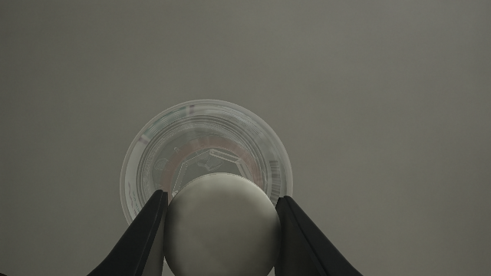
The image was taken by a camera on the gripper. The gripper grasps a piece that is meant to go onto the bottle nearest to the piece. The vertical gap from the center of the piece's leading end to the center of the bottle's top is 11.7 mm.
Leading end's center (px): (220,229)
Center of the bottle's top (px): (215,191)
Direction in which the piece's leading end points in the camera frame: [-0.10, -0.01, 0.99]
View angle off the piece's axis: 11°
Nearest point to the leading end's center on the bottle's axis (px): (217,193)
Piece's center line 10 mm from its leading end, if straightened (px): (223,234)
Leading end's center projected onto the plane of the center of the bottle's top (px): (217,223)
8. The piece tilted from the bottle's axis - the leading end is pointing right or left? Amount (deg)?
Right, 1°
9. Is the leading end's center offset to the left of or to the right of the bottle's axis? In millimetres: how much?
Right, 0.7 mm
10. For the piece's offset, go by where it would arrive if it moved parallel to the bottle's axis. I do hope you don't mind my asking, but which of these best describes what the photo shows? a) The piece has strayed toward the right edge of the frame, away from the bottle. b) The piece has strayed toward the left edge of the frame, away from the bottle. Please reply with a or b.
a
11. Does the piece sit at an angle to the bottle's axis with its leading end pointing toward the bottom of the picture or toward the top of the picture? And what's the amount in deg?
Up, 4°
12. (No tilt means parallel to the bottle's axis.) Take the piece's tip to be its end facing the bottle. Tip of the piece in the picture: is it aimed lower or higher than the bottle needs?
higher
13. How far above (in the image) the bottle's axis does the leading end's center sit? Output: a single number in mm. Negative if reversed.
-8.9
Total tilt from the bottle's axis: 4°
